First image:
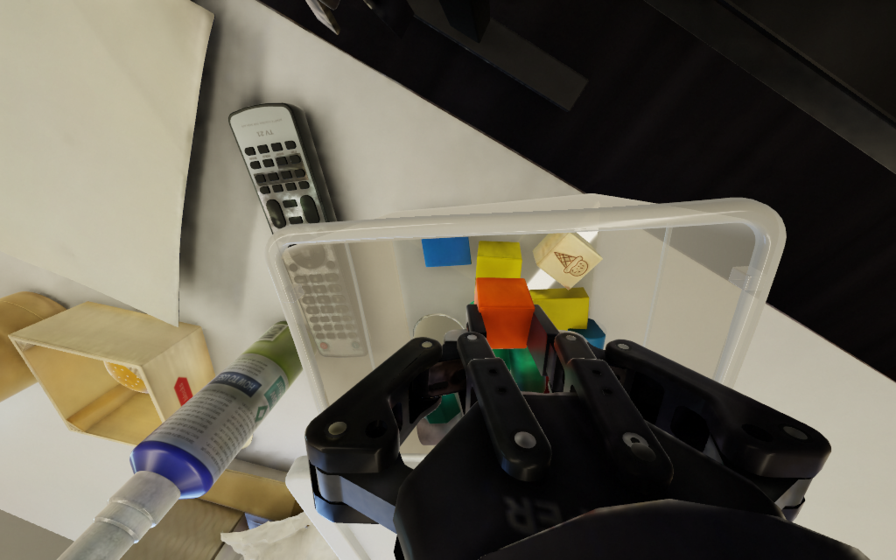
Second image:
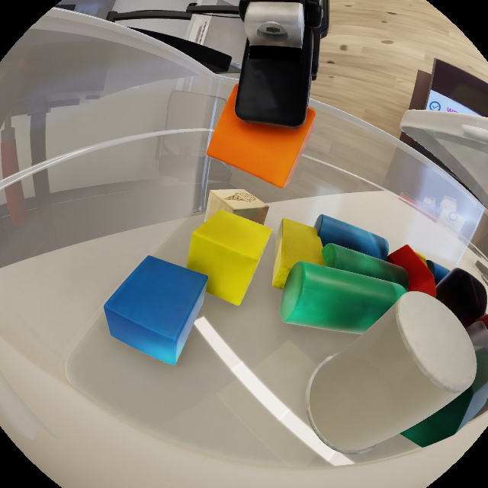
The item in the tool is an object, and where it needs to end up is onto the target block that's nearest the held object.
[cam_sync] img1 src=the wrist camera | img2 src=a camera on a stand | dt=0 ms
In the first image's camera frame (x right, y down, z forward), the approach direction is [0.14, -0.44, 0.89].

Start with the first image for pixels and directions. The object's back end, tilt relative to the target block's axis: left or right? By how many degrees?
8.6 degrees right
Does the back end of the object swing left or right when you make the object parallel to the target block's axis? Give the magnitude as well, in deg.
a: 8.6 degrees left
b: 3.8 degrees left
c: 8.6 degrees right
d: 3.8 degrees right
a
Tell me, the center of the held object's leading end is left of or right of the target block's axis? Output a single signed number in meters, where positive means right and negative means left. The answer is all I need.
-0.0001
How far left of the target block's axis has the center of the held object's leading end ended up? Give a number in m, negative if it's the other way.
0.0001
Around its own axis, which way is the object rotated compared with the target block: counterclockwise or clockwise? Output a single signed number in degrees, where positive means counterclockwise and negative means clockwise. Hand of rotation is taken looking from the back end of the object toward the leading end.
-1.0
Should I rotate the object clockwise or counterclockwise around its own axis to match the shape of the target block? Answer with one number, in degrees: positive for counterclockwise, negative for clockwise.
1.0
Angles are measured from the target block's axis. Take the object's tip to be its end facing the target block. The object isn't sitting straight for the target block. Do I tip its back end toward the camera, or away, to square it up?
Toward
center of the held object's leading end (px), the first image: (497, 297)
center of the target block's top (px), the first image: (497, 277)
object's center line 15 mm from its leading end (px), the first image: (501, 313)
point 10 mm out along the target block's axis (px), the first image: (497, 284)
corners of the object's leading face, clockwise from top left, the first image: (475, 276), (525, 276), (517, 316), (472, 316)
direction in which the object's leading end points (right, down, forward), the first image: [-0.02, -0.56, 0.83]
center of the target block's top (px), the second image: (236, 229)
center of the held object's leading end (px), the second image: (251, 171)
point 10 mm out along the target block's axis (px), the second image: (241, 209)
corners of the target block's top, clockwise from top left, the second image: (190, 231), (220, 208), (273, 227), (258, 258)
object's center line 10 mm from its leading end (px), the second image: (261, 148)
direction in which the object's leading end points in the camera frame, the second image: [-0.40, 0.83, 0.40]
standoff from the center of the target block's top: 0.0277 m
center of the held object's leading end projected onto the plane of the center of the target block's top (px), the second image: (236, 229)
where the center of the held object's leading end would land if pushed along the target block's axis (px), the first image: (497, 277)
